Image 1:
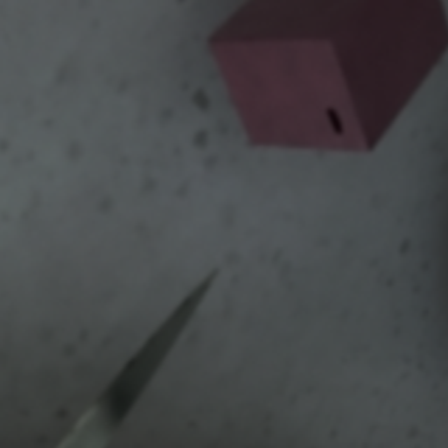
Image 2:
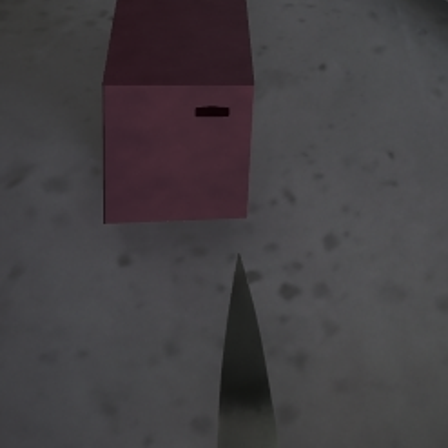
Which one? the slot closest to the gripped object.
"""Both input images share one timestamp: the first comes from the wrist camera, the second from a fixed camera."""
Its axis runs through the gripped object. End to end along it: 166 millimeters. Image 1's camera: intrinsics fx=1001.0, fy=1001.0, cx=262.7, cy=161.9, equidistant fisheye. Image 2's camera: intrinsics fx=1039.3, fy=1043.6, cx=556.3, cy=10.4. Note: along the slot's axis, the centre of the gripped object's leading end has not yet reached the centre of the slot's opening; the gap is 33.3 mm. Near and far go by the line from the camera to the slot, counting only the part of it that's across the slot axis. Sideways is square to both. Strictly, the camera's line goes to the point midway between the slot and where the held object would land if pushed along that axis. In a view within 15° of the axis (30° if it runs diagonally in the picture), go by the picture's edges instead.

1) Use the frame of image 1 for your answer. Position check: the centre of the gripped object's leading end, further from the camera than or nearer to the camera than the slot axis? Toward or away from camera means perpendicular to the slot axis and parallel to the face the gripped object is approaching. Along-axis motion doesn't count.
further
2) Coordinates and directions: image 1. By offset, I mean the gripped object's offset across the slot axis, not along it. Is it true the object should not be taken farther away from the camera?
Yes
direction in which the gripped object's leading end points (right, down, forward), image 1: [0.47, -0.60, 0.65]
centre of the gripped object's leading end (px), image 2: (238, 254)
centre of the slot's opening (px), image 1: (335, 121)
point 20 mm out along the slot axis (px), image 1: (274, 196)
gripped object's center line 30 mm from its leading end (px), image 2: (245, 409)
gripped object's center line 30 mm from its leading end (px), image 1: (107, 414)
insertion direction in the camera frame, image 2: [-0.30, -0.41, 0.86]
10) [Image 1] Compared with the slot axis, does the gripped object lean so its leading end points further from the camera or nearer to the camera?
further
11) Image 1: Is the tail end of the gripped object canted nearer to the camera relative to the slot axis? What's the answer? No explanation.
yes
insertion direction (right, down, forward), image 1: [0.51, -0.60, 0.61]
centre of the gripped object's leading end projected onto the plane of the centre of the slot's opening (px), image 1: (325, 135)
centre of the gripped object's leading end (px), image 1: (218, 266)
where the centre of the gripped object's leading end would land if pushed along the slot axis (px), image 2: (232, 128)
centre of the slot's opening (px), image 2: (212, 111)
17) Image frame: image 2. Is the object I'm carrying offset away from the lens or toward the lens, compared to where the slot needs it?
It's offset away from the lens.
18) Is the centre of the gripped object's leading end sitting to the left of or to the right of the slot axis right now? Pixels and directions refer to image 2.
right
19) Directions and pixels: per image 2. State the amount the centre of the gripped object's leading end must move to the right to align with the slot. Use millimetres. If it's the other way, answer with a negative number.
-2.9
